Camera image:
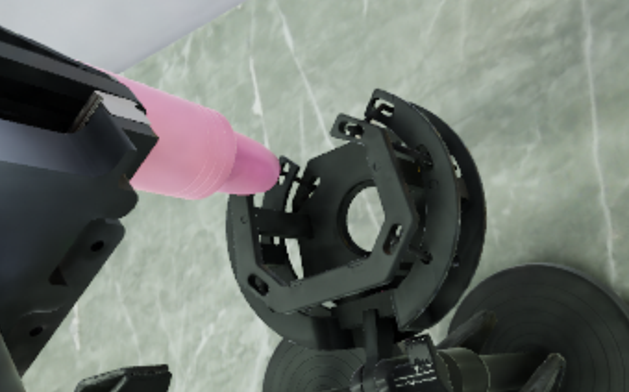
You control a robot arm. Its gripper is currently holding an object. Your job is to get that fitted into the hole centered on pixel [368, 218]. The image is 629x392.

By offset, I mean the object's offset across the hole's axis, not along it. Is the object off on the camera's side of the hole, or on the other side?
the other side
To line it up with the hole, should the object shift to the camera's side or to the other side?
the camera's side
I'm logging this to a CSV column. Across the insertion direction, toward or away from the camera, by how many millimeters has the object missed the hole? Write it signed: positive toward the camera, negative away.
-17.9
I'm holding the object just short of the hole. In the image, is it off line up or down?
up
